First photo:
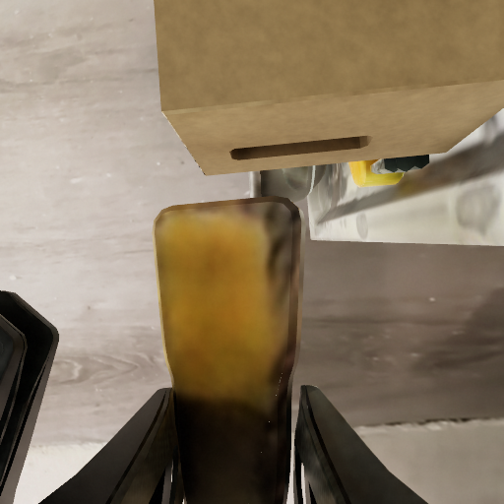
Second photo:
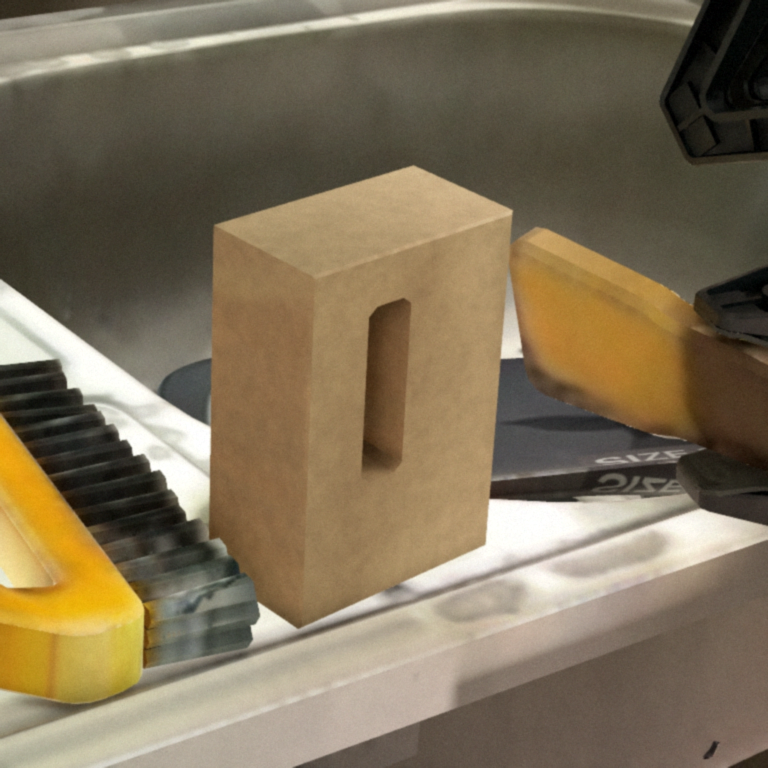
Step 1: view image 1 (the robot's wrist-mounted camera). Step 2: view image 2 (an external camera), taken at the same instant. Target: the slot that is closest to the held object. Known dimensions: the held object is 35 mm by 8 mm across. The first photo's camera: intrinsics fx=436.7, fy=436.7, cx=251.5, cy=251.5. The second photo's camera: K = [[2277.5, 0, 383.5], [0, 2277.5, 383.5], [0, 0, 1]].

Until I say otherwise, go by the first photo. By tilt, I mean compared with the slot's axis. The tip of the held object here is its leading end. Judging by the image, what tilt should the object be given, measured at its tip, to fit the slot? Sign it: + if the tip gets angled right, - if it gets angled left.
-2.2°

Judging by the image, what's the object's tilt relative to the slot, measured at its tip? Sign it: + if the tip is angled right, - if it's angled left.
2.2°

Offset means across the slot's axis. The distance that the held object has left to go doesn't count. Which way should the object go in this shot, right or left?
It should go right.

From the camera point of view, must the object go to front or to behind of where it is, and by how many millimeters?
To behind, 19.1 mm

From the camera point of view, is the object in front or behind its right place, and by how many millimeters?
In front, 19.1 mm
